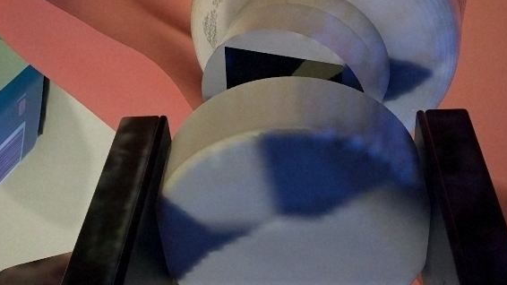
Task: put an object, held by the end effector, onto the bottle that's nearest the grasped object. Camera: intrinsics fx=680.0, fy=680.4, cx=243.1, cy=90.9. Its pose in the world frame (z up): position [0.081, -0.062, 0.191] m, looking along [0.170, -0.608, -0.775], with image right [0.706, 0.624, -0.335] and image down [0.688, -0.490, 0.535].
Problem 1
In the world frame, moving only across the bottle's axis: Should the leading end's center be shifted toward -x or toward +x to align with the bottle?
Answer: -x
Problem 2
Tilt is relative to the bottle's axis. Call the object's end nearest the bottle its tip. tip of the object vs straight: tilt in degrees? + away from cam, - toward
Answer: +5.4°
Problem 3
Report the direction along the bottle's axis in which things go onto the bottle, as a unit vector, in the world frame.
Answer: [0.00, 0.00, -1.00]
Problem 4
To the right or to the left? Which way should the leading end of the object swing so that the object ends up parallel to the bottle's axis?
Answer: Right
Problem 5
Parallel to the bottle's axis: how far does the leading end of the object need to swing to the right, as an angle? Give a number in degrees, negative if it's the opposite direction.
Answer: +15.4
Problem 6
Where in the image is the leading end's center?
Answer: (291, 183)
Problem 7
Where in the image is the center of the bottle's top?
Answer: (282, 106)
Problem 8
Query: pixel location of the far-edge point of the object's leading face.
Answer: (253, 264)
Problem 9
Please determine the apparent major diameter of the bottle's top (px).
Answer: 175 px
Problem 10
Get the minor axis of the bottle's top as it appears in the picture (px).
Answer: 137 px
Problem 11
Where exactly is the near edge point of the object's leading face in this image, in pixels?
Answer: (338, 83)
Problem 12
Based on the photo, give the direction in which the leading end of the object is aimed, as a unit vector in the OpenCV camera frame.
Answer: [0.06, -0.56, 0.82]
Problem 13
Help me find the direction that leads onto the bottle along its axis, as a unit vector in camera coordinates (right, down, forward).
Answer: [0.34, -0.54, 0.78]
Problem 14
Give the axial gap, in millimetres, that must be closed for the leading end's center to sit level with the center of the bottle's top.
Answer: 18.4 mm
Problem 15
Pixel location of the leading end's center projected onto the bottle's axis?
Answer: (248, 170)
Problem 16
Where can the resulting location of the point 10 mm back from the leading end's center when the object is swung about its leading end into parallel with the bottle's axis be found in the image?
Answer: (271, 228)
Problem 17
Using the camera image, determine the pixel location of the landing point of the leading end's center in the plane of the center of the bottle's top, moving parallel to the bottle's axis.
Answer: (320, 116)
